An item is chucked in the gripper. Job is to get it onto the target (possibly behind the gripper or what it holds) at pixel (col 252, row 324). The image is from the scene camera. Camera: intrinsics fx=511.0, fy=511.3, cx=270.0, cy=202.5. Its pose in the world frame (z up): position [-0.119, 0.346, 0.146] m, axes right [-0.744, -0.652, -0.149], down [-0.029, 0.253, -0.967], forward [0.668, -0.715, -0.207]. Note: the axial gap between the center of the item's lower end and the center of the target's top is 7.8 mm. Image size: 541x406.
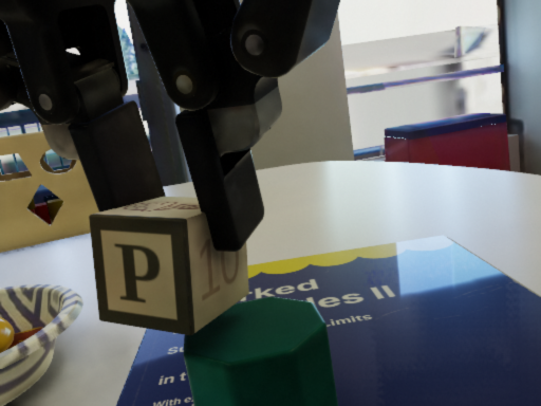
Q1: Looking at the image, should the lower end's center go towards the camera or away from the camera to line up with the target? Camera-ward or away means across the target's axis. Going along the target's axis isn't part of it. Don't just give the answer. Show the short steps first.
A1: Lower end at (178, 307), target at (252, 324)
Gap along the axis ≈ 7.8 mm
Pushed straight on, it lands at (183, 332)
Its miss has a component of 7.2 px away from the camera
Scale that way ≈ 1.52 px/mm
Offset = 7.2 / 1.52 = 4.7 mm
So: Towards
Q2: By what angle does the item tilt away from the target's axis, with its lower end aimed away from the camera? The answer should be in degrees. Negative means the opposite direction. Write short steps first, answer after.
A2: If it were straight, the item would be seen about 69° from end-on
It's seen about 70° from end-on
Its top leans 70 - 69 = 1° away from the camera, so its lower end points towards the camera
So: -1
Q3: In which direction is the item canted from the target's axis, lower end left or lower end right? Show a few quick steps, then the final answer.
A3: Lower end at (178, 307)
20 mm back along its center line: (173, 237)
If it were straight, that would be at (164, 238)
The difference has a component of 8.6 px right
At about 3.76 px/mm, that's 8.6 / 3.76 = 2.3 mm
Its top leans asin(2.3 / 20) = 7° that way, so its lower end points left
So: Left
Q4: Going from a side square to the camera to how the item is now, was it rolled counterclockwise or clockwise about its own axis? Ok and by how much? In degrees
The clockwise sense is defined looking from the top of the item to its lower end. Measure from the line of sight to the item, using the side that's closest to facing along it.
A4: 36° clockwise
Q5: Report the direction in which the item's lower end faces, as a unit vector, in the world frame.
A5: [0.05, 0.11, -0.99]
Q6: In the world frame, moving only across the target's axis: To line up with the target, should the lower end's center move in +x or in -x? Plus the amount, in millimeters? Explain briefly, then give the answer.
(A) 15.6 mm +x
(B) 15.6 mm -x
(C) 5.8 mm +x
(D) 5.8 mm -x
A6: Move right ≈ 19.2 mm, along [-0.62, -0.78, 0.00]
Move away from the camera ≈ -4.7 mm, along [0.78, -0.62, 0.00]
x: 19.2 × -0.62 + -4.7 × 0.78 = -15.6 mm
So: B
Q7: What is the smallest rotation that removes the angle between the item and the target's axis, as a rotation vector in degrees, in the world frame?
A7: [-6, 3, 0]
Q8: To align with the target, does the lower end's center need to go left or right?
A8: Right
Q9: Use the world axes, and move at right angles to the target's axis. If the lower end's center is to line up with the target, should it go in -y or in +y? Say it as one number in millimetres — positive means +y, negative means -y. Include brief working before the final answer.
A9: Move right ≈ 19.2 mm, along [-0.62, -0.78, 0.00]
Move away from the camera ≈ -4.7 mm, along [0.78, -0.62, 0.00]
y: 19.2 × -0.78 + -4.7 × -0.62 = -12.1 mm
So: -12.1
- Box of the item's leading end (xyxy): [98, 284, 249, 336]
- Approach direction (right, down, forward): [0.15, 0.97, 0.21]
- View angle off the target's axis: 65°
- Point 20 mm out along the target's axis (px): (240, 256)
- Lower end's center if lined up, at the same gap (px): (248, 299)
